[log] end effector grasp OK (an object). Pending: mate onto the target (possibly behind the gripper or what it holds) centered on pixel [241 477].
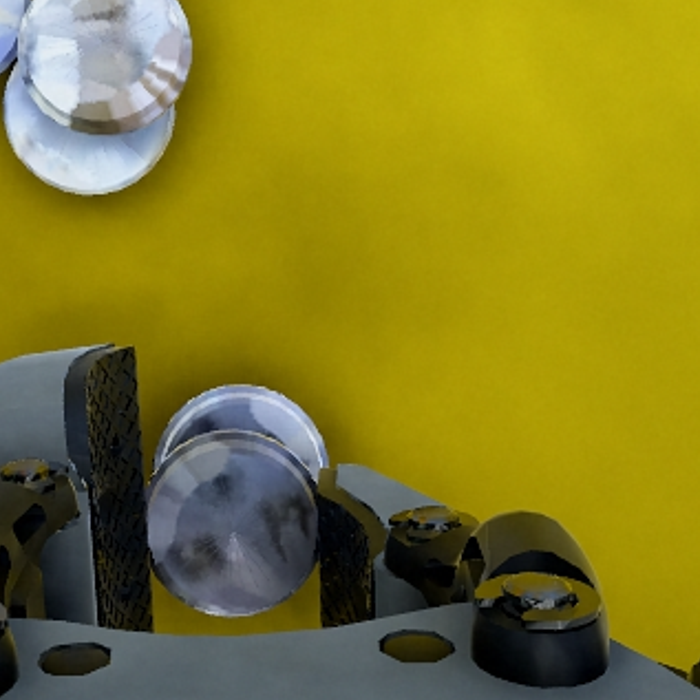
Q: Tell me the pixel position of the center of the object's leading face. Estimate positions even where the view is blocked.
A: [232, 519]

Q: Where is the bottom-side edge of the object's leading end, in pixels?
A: [231, 610]

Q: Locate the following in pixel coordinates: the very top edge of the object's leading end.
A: [232, 428]

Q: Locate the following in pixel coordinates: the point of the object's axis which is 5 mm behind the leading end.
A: [232, 528]

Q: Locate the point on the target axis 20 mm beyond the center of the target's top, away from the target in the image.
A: [244, 500]

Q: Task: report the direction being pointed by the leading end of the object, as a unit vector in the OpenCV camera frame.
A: [0.01, -0.04, 1.00]

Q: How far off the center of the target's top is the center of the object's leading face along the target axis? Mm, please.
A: Hard to tell when looking along the axis: probably 0 to 8 mm. A side view would settle it.

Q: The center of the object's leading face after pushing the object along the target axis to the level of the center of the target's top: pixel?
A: [231, 515]

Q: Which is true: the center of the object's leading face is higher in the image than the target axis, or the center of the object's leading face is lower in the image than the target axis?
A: Lower

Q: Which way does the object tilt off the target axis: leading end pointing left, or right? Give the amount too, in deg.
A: 0.0°
